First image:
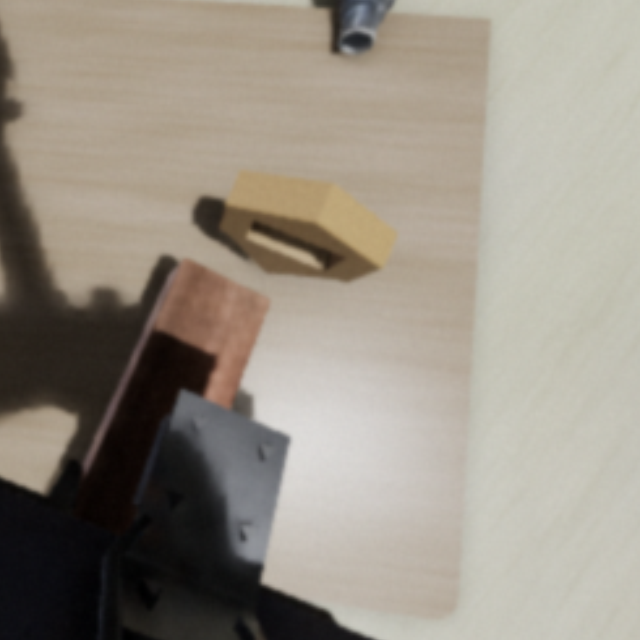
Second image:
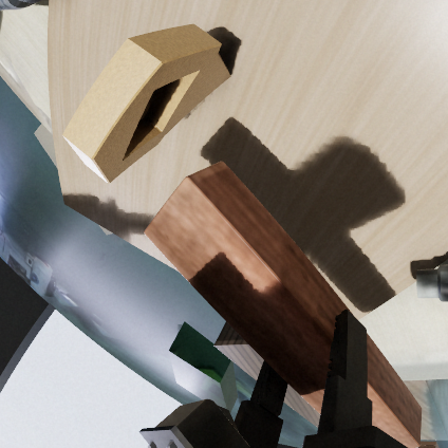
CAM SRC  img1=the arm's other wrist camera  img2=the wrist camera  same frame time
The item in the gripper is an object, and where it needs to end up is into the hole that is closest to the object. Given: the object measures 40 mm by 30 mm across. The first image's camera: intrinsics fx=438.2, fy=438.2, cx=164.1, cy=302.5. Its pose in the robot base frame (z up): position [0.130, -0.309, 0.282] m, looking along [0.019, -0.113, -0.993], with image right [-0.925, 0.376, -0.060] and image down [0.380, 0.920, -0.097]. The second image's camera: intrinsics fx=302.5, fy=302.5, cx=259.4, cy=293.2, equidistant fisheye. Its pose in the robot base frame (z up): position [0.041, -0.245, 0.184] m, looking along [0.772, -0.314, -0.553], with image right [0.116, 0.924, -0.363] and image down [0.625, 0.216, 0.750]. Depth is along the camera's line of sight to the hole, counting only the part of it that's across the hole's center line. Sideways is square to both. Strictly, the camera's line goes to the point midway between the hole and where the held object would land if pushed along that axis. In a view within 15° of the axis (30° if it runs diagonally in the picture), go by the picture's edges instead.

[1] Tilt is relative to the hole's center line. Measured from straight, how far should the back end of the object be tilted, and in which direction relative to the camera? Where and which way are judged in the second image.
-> 8.0°, away from the camera
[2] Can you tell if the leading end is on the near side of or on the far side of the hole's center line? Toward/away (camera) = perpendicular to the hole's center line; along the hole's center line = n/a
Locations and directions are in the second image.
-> far side
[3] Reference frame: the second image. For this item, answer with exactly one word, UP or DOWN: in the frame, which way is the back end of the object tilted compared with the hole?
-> DOWN
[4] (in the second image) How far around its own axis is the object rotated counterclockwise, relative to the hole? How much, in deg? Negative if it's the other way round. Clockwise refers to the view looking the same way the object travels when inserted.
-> -11.7
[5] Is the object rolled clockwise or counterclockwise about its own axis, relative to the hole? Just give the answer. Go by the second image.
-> clockwise
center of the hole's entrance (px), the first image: (291, 247)
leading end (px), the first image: (217, 285)
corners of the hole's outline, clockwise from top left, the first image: (254, 220), (347, 258), (324, 270), (245, 238)
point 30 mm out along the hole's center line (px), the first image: (265, 308)
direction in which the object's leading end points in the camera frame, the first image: [0.40, -0.89, 0.24]
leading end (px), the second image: (181, 195)
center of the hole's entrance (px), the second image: (158, 114)
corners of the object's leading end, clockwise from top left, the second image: (185, 175), (222, 159), (178, 209), (142, 232)
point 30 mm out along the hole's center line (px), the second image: (211, 158)
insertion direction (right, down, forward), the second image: [-0.72, -0.60, -0.34]
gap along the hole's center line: 30 mm
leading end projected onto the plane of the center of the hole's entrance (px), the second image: (133, 155)
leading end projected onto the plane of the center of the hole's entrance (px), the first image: (244, 223)
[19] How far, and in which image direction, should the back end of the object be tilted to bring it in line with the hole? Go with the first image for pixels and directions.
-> 1.5° to the left
